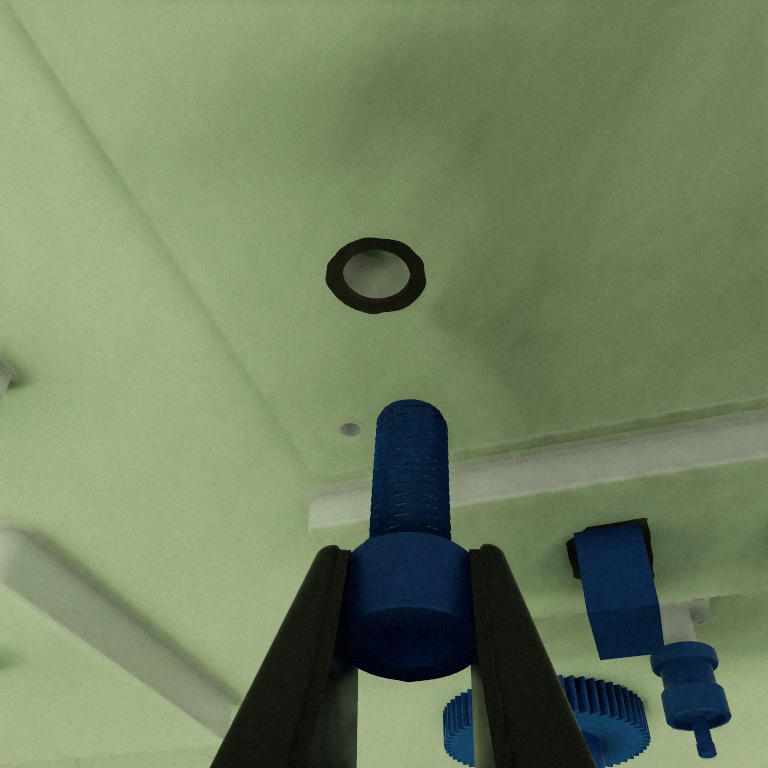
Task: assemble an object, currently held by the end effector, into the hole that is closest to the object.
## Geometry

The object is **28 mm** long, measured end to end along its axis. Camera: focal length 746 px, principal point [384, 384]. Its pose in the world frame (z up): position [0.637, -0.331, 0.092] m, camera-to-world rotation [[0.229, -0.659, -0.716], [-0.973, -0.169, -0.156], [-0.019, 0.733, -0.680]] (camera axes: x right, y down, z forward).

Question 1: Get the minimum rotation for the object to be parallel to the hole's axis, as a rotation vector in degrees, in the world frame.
[2, -6, 0]
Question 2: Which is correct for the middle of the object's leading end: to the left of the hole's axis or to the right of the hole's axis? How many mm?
Right, 4.7 mm
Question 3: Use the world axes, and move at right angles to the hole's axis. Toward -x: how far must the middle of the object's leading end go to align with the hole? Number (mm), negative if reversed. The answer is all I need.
-4.4
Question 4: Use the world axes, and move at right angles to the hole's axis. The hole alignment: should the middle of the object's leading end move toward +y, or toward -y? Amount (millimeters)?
+y, 5.8 mm
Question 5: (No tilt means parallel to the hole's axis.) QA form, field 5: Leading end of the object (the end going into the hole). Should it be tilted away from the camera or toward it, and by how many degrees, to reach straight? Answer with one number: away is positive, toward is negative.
-6°
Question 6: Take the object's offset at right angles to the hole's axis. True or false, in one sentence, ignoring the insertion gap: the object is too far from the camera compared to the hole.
True, it is too far from the camera.
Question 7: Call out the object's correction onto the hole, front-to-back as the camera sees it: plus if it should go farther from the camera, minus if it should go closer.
-5.6 mm
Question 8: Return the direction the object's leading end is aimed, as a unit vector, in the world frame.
[-0.10, -0.04, -0.99]
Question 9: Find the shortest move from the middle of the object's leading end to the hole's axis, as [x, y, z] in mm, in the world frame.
[4.4, 5.8, 0.0]
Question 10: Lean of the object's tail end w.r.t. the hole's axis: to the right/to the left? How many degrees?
Left, 1 deg
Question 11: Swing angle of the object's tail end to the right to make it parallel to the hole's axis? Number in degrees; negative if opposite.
1
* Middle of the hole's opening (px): [376, 277]
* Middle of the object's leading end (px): [412, 424]
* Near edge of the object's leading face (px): [413, 398]
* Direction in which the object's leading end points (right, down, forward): [0.03, -0.66, 0.75]
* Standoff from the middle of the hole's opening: 20.2 mm
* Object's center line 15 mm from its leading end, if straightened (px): [413, 536]
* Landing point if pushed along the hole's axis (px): [411, 310]
